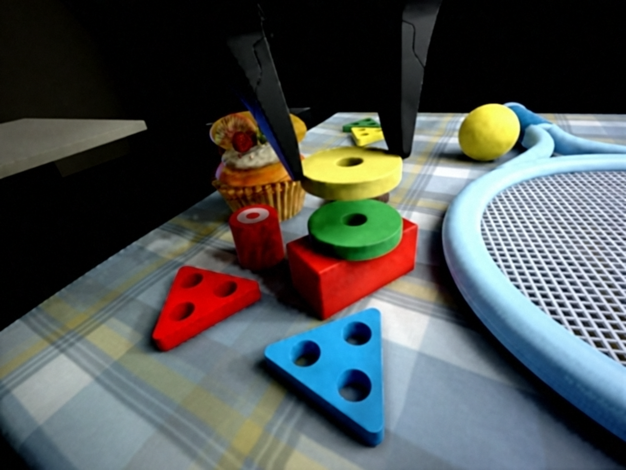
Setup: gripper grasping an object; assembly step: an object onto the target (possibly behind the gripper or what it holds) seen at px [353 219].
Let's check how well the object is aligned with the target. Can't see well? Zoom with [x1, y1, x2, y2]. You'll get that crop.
[290, 150, 460, 320]
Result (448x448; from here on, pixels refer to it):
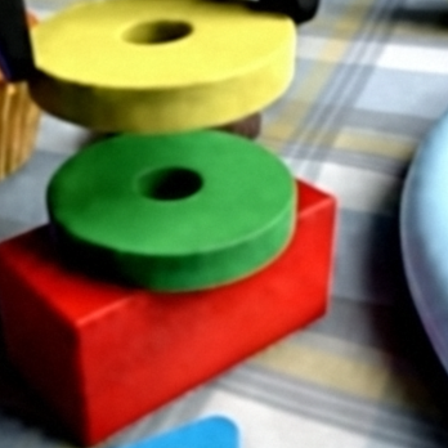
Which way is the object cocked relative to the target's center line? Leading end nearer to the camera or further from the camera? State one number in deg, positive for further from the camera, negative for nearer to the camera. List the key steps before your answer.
Leading end at (156, 75)
10 mm back along its center line: (154, 18)
If it were straight, that would be at (154, 18)
The difference has a component of 0.1 px nearer to the camera
At about 2.05 px/mm, that's 0.1 / 2.05 = 0.0 mm
Its rear end leans asin(0.0 / 10) = 0° that way
Answer: 0
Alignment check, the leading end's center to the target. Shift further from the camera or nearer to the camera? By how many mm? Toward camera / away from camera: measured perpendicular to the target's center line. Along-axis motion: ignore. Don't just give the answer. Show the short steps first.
Leading end at (156, 75), target at (167, 182)
Gap along the axis ≈ 19.0 mm
Pushed straight on, it lands at (160, 174)
Its miss has a component of 8.0 px further from the camera
Scale that way ≈ 2.77 px/mm
Offset = 8.0 / 2.77 = 2.9 mm
Answer: Nearer, 2.9 mm
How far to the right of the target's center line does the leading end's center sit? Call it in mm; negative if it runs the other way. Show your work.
Leading end at (156, 75), target at (167, 182)
Gap along the axis ≈ 19.0 mm
Pushed straight on, it lands at (160, 174)
Its miss has a component of 7.1 px to the left
Scale that way ≈ 5.63 px/mm
Offset = 7.1 / 5.63 = 1.3 mm
Answer: -1.3
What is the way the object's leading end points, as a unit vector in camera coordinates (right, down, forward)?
[0.10, 0.84, 0.54]
